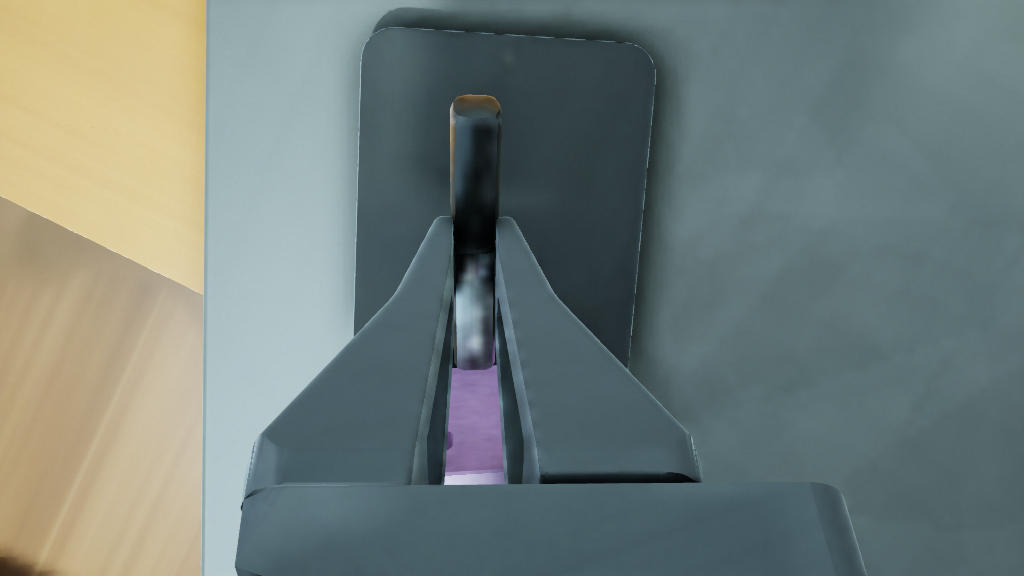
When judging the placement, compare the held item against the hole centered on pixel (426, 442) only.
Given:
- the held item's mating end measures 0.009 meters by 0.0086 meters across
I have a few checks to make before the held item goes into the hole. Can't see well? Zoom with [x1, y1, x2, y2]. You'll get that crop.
[280, 210, 630, 560]
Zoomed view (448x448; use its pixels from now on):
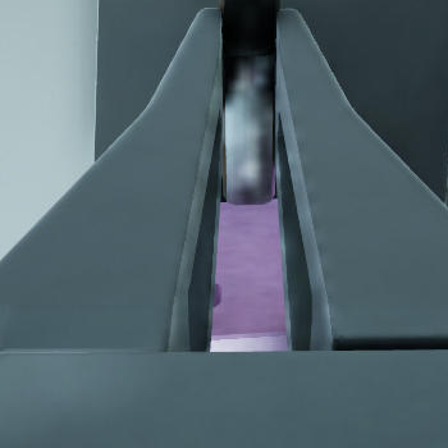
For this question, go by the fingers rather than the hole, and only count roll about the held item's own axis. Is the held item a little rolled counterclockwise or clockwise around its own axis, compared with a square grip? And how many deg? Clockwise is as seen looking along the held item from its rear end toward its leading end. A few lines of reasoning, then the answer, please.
Across its leading end, its midline runs from x=223, y=188 to x=273, y=187
Square in the fingers, that would run from x=223, y=188 to x=273, y=188
So it's rolled about 1° counterclockwise
Answer: 1° counterclockwise
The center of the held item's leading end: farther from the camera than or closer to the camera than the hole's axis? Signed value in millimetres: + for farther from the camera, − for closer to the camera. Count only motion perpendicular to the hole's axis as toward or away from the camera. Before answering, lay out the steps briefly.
Leading end at x=248, y=188, hole at x=187, y=297
Gap along the axis ≈ 19.1 mm
Pushed straight in, it lands at x=256, y=295
Its miss has a component of 4.7 px closer to the camera
Scale that way ≈ 2.22 px/mm
Offset = 4.7 / 2.22 = 2.1 mm
Answer: -2.1
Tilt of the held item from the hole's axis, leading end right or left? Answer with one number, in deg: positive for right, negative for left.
-3
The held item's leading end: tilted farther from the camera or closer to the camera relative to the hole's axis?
farther
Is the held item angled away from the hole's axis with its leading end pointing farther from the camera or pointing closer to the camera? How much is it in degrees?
28° farther
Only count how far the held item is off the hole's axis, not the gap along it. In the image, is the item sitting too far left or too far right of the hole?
Right
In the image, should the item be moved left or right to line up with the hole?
Left
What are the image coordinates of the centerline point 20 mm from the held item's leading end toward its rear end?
x=249, y=97
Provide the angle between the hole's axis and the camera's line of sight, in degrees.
68
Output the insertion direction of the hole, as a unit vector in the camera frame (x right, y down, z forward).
[0.06, 0.97, 0.23]
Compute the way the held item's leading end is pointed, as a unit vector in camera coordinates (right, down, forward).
[-0.03, 0.76, 0.65]
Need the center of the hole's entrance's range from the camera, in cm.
21.2 cm
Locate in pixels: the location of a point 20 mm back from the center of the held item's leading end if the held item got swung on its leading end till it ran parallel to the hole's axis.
x=239, y=71
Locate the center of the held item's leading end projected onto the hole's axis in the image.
x=177, y=190
